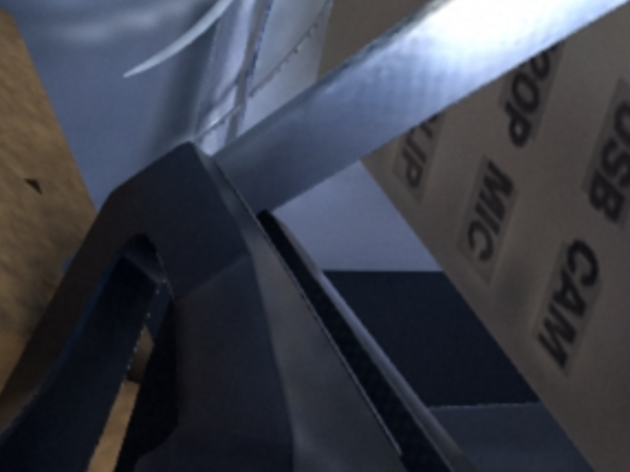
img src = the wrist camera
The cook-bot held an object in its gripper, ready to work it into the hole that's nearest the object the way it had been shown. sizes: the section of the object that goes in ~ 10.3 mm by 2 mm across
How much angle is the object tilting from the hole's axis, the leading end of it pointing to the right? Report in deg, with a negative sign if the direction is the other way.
-13

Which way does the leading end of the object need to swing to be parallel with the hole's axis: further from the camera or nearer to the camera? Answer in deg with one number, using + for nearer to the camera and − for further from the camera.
8

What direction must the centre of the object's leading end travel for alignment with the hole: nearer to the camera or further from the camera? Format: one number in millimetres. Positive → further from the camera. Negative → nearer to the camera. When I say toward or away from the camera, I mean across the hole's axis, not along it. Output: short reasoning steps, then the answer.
Leading end at (83, 286), hole at (80, 305)
Gap along the axis ≈ 1.1 mm
Pushed straight in, it lands at (77, 292)
Its miss has a component of 7.9 px further from the camera
Scale that way ≈ 3.27 px/mm
Offset = 7.9 / 3.27 = 2.4 mm
Answer: -2.4

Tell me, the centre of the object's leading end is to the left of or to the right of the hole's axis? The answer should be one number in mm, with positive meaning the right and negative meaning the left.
-1.5

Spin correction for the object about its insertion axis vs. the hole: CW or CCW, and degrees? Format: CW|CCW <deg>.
CCW 13

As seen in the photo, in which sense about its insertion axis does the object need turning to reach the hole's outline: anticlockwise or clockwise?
anticlockwise

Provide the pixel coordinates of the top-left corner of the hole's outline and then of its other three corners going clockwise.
(39, 278), (111, 309), (120, 333), (48, 302)

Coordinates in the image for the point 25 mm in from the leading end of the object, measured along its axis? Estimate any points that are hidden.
(234, 190)

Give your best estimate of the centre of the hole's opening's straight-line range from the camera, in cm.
18.5 cm

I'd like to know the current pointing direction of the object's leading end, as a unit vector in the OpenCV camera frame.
[-0.78, 0.54, 0.32]

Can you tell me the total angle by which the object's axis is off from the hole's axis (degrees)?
15
